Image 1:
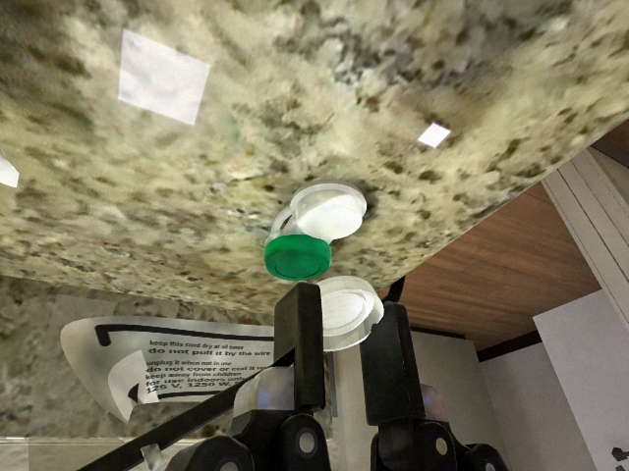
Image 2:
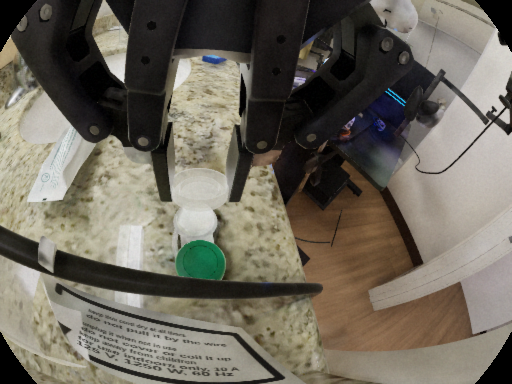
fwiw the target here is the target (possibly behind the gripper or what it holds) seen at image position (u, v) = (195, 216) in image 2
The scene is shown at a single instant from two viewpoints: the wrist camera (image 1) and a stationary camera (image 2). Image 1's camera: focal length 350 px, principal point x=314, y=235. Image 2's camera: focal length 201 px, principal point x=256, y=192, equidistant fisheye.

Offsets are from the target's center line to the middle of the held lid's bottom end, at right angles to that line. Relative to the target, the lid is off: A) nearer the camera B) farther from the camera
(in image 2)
A
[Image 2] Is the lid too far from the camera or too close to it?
Too close to the camera, by 5 mm.
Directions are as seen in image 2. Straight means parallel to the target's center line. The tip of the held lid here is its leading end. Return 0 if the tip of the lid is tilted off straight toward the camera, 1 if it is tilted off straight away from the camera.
0
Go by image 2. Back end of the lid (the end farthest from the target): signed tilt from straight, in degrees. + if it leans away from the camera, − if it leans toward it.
20°
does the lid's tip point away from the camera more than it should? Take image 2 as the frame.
no
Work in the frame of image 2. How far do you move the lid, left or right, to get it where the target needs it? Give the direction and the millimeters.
3 mm left
